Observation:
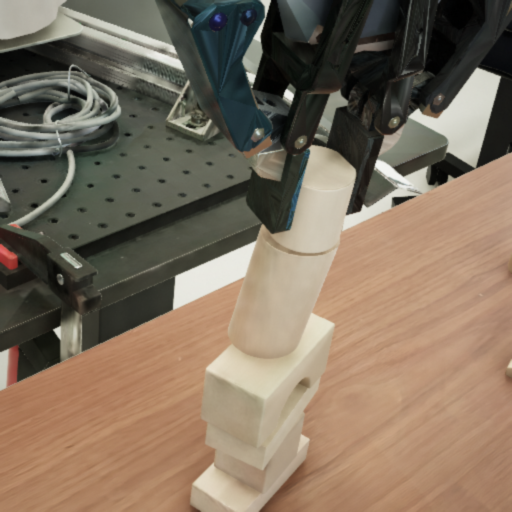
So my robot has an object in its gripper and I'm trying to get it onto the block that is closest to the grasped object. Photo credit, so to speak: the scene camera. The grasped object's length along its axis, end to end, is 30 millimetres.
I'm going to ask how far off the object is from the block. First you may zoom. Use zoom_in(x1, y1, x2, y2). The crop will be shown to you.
zoom_in(250, 150, 410, 310)
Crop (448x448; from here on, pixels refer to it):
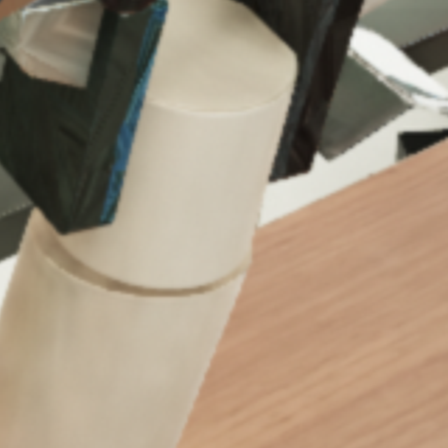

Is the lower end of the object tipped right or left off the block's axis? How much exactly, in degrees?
3.1° left

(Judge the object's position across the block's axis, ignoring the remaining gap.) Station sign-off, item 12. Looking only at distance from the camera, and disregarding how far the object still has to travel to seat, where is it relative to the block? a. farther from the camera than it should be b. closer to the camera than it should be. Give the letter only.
b

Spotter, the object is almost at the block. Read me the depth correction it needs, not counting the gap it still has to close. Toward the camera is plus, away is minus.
-1.6 mm

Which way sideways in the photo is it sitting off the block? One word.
right

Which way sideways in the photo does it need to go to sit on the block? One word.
left

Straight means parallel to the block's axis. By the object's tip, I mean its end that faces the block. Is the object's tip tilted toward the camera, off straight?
No.

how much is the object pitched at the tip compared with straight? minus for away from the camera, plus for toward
-5.2°
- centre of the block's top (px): (141, 232)
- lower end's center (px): (148, 223)
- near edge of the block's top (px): (130, 294)
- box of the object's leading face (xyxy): [46, 160, 249, 291]
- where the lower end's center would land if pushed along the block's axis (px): (145, 239)
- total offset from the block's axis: 1.8 mm
